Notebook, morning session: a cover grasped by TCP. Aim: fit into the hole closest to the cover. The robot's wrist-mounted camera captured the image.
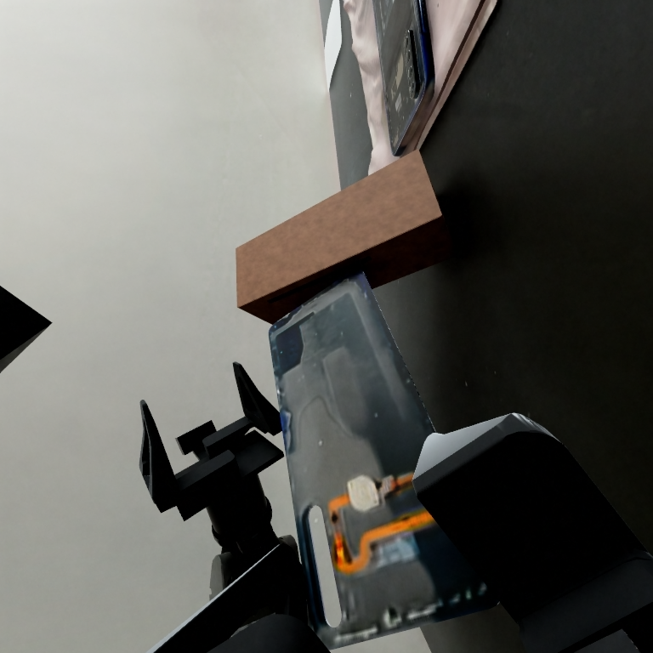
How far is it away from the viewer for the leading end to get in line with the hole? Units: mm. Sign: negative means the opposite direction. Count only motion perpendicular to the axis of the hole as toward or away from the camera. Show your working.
Leading end at (311, 298), hole at (316, 281)
Gap along the axis ≈ 9.7 mm
Pushed straight in, it lands at (309, 284)
Its miss has a component of 2.3 px away from the viewer
Scale that way ≈ 0.86 px/mm
Offset = 2.3 / 0.86 = 2.7 mm
Final answer: -2.7

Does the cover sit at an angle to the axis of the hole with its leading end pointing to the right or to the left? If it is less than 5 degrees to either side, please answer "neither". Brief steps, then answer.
Leading end at (311, 298)
50 mm back along its center line: (330, 360)
If it were straight, that would be at (321, 375)
The difference has a component of 10.8 px to the right
At about 1.86 px/mm, that's 10.8 / 1.86 = 5.8 mm
Its back end leans asin(5.8 / 50) = 7° that way, so its leading end points to the left
Final answer: left

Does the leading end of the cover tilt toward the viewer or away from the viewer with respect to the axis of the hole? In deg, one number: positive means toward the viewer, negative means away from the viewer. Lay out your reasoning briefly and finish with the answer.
If it were straight, the cover would be seen about 60° from end-on
It's seen about 43° from end-on
Its back end leans 60 - 43 = 17° toward the viewer, so its leading end points away from the viewer
Final answer: -17

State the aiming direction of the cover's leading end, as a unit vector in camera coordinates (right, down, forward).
[-0.23, -0.71, 0.67]
